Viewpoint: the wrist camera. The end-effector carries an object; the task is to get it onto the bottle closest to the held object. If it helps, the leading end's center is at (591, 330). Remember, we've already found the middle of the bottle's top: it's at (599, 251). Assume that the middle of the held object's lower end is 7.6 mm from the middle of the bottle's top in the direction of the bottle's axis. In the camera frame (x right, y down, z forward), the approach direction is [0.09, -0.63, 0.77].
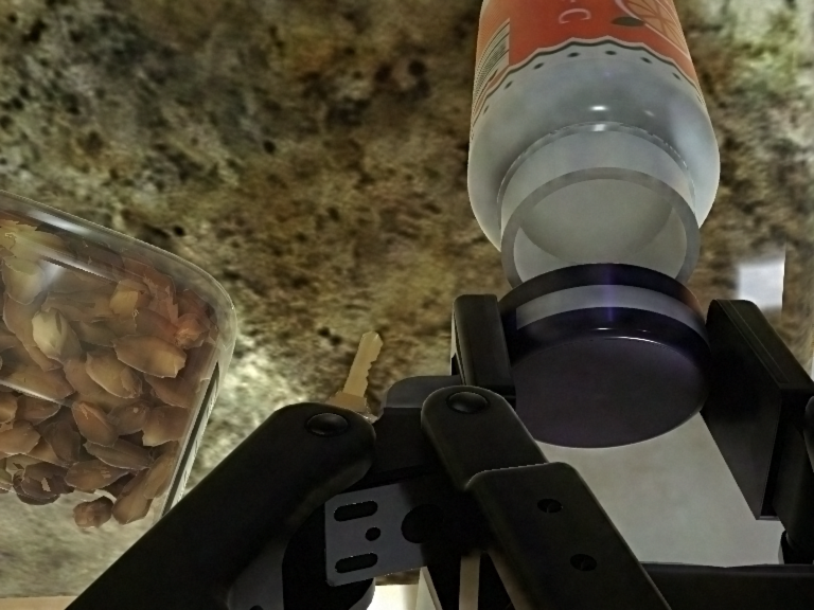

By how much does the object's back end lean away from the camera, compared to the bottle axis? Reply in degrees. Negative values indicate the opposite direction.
13.5
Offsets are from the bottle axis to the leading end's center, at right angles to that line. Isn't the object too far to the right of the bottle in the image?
No
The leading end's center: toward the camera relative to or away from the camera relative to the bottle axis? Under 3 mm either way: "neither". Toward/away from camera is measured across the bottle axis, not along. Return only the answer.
Away
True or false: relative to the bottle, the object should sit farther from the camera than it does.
False
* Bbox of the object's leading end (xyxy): [484, 261, 702, 387]
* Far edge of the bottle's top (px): (605, 326)
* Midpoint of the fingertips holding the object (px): (595, 342)
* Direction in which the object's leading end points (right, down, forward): [0.04, -0.79, 0.61]
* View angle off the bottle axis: 36.5°
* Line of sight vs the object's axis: 54.5°
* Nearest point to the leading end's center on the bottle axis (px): (601, 277)
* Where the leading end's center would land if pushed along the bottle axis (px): (589, 303)
